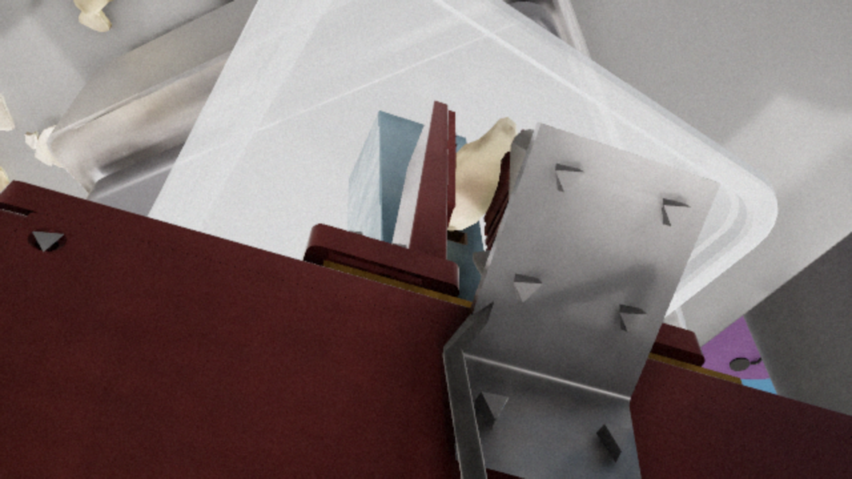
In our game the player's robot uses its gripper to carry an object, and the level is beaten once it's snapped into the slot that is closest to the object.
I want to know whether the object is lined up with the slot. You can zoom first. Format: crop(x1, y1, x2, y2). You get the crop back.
crop(370, 100, 560, 290)
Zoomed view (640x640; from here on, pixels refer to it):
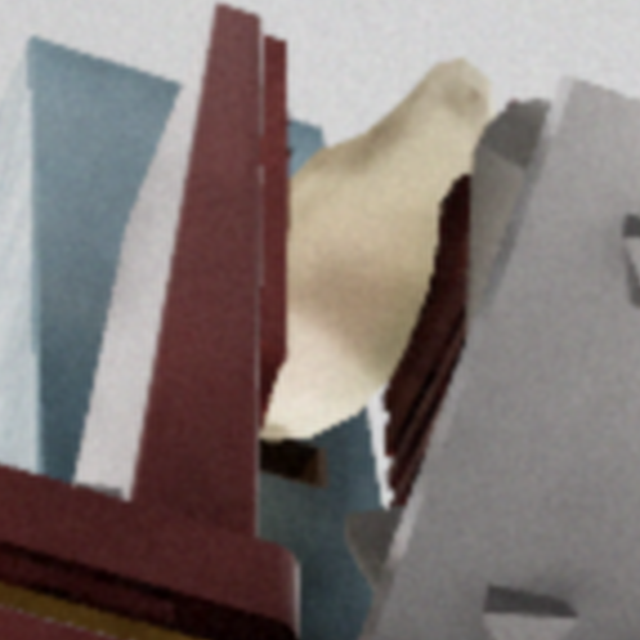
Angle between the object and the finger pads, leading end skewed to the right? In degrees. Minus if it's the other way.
-7
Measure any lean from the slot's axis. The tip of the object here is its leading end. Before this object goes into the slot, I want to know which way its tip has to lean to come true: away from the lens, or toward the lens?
Away from the lens
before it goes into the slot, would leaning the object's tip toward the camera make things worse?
yes
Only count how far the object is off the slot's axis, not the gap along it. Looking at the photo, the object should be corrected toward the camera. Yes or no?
Yes
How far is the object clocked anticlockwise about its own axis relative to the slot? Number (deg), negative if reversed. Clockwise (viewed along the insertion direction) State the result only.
-5
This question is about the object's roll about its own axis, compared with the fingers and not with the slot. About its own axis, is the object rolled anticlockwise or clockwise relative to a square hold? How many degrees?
anticlockwise, 2°
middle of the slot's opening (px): [219, 439]
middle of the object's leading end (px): [251, 426]
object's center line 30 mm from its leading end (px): [436, 124]
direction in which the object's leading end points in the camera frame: [-0.45, 0.74, 0.50]
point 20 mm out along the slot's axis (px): [323, 256]
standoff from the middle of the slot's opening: 1.6 mm
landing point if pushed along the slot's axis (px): [244, 439]
